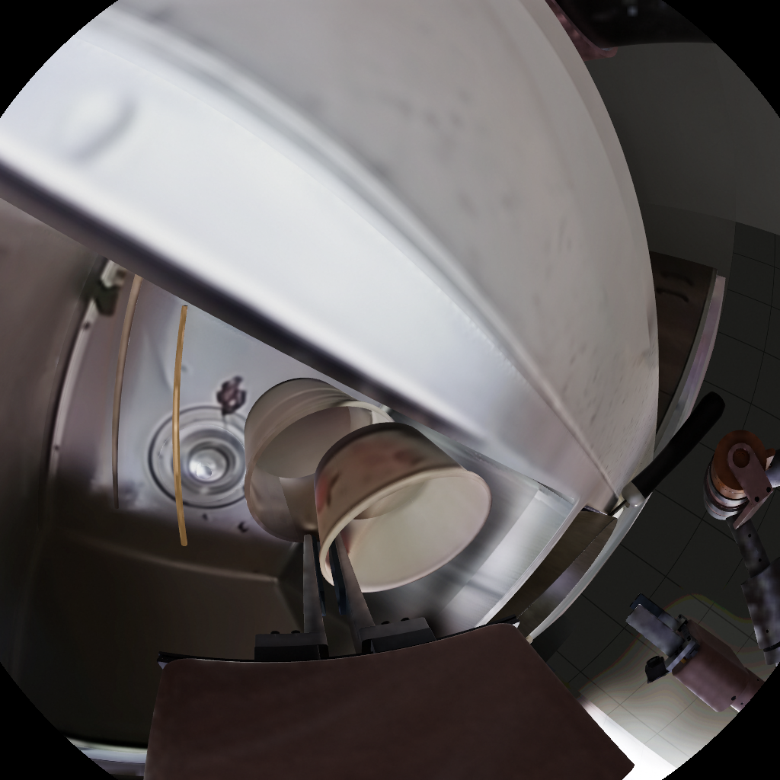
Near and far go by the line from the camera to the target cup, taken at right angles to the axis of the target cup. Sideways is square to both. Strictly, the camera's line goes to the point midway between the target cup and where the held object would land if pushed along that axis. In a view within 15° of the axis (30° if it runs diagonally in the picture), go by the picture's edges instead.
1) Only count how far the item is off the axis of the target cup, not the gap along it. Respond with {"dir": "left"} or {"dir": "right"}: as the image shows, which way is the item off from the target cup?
{"dir": "right"}

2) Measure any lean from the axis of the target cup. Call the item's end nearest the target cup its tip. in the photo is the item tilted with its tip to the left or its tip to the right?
right

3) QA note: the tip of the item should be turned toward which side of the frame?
Left

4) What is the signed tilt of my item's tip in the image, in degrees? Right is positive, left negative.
10°
